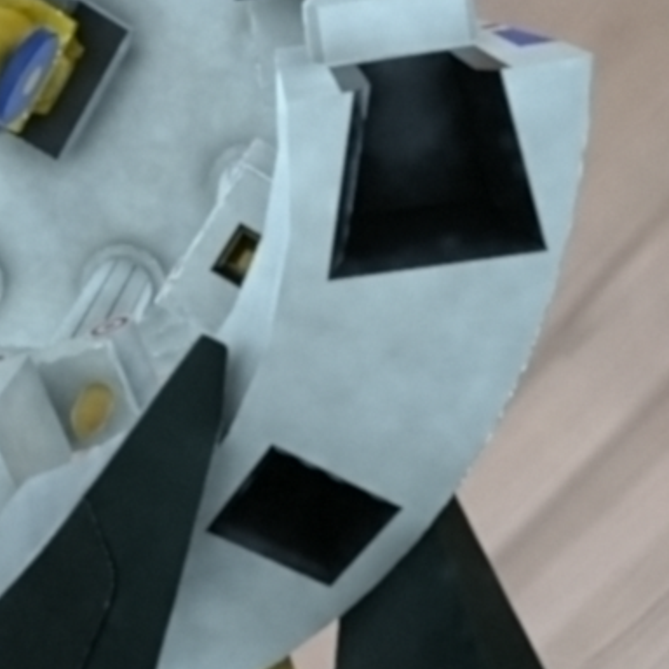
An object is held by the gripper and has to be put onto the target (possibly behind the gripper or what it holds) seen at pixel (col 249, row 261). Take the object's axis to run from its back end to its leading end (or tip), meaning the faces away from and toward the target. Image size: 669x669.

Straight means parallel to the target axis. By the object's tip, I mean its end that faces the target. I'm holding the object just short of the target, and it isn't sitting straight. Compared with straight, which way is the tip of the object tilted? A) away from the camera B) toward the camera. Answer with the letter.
B
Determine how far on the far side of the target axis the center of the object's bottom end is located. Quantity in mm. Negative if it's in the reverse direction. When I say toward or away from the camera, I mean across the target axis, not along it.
2
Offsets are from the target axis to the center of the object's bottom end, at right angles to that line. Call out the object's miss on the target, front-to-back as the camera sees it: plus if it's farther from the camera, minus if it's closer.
+2 mm
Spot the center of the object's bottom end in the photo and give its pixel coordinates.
(249, 349)
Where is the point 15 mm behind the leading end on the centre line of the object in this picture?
(250, 411)
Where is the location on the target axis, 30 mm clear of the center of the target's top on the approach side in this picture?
(249, 311)
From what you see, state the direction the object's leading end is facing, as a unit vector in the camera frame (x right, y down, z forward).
[0.00, -0.42, 0.91]
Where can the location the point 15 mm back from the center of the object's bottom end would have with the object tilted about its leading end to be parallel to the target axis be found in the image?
(249, 394)
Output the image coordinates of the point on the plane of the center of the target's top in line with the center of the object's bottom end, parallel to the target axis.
(250, 270)
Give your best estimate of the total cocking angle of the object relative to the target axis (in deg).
10
